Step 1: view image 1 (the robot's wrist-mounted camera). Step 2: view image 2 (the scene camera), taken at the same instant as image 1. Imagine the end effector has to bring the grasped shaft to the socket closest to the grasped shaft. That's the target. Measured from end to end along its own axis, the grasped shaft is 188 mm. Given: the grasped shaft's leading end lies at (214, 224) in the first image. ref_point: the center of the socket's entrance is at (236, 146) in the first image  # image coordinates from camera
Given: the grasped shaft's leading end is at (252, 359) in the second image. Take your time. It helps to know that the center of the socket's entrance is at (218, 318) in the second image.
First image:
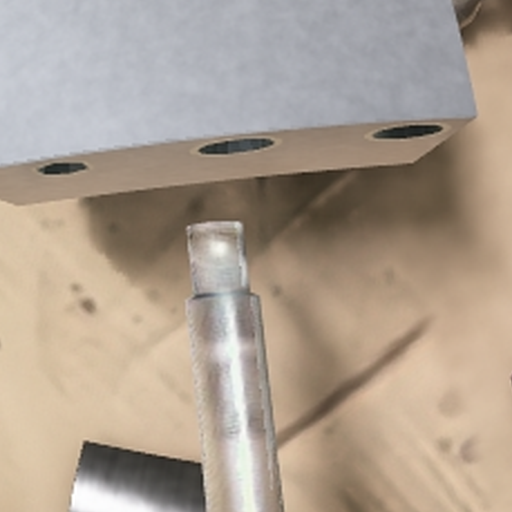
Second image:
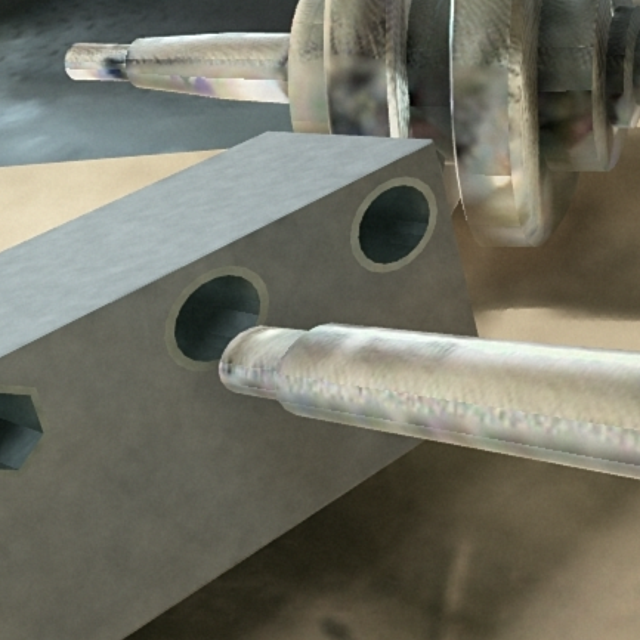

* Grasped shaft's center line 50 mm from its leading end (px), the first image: (238, 450)
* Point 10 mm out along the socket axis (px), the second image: (256, 326)
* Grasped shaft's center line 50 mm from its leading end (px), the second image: (493, 391)
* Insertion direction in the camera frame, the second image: [-0.66, -0.13, 0.74]
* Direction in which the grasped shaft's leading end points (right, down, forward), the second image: [-0.65, -0.06, 0.76]
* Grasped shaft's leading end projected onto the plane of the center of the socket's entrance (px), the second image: (187, 344)
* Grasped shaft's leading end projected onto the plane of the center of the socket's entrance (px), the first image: (206, 151)

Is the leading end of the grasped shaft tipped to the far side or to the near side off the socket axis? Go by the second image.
Far side

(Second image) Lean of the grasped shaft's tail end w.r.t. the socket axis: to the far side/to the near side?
Near side

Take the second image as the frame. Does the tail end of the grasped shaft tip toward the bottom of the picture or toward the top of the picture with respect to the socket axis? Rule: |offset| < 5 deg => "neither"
neither

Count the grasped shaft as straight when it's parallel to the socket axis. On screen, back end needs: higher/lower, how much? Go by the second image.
Lower, 3.4°

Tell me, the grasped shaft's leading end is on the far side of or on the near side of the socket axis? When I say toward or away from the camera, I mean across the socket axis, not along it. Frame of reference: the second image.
Near side

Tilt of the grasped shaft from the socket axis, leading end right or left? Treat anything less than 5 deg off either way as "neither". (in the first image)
neither

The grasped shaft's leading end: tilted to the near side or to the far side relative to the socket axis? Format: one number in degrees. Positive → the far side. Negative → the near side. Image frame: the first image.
3.8
